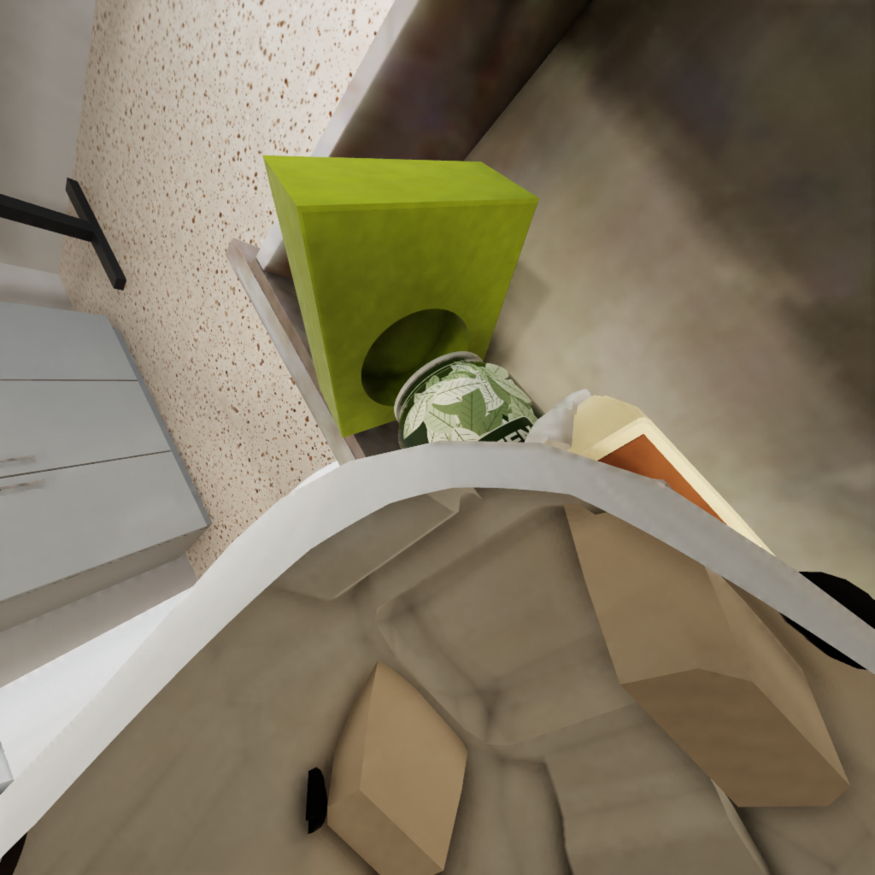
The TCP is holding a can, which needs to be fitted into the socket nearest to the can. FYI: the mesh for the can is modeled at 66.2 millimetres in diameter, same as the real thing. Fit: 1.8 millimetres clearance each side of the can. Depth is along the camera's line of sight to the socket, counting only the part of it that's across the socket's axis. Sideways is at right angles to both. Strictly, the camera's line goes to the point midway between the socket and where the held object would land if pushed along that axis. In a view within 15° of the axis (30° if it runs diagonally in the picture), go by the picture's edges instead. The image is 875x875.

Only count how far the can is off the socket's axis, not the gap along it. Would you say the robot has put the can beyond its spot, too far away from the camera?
No

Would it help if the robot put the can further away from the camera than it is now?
Yes

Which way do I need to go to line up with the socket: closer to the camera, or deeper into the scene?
Deeper into the scene.
